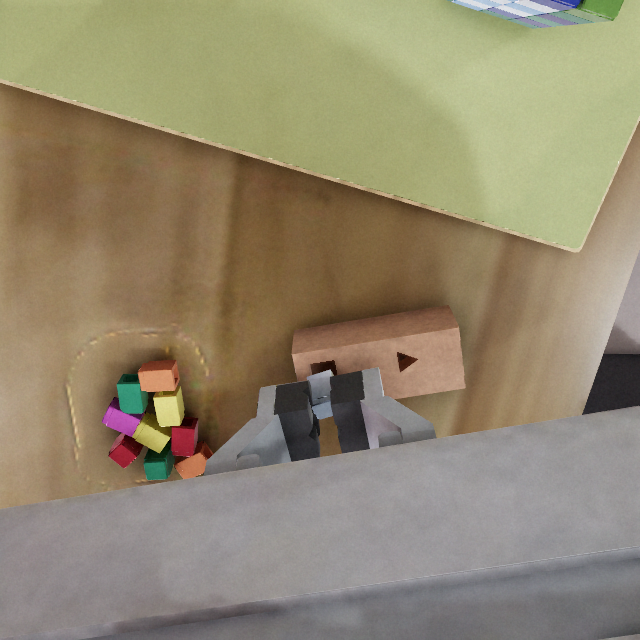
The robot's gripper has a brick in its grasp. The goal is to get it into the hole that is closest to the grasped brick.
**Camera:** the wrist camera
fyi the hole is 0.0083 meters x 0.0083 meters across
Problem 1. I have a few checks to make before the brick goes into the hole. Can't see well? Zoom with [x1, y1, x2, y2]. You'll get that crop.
[270, 360, 370, 460]
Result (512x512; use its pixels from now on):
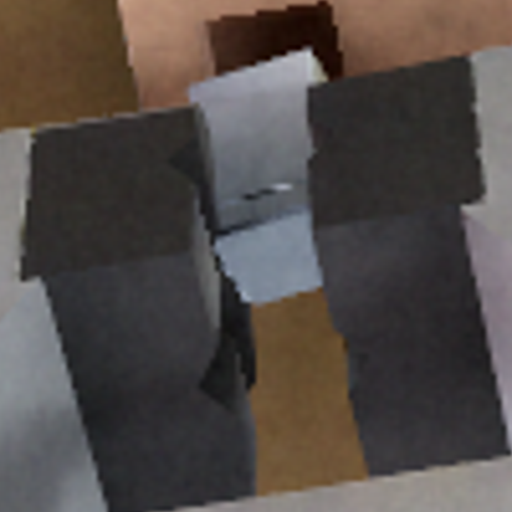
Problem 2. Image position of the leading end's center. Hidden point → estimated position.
[271, 104]
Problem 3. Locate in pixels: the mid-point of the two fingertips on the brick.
[279, 174]
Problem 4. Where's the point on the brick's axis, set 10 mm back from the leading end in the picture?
[284, 238]
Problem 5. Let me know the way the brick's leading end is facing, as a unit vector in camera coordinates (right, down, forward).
[-0.07, -0.71, 0.71]
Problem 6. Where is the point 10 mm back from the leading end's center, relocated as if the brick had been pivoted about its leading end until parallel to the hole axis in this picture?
[271, 184]
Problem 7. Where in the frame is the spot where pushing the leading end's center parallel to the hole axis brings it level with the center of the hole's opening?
[272, 73]
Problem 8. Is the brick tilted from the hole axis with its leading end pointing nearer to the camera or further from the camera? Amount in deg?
23° nearer
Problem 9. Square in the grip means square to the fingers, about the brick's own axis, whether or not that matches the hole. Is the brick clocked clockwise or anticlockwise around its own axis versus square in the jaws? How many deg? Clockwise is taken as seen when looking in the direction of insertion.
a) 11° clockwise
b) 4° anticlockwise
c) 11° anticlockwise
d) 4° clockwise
c
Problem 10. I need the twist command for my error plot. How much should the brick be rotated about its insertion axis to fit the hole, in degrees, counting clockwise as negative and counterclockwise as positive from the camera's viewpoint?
-12°
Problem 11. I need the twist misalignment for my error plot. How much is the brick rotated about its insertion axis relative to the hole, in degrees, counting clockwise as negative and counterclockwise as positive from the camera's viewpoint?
12°
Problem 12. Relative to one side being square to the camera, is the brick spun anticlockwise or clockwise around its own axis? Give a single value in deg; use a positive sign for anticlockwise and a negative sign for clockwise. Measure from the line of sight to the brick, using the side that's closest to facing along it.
18
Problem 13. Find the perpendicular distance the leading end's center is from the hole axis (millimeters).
0
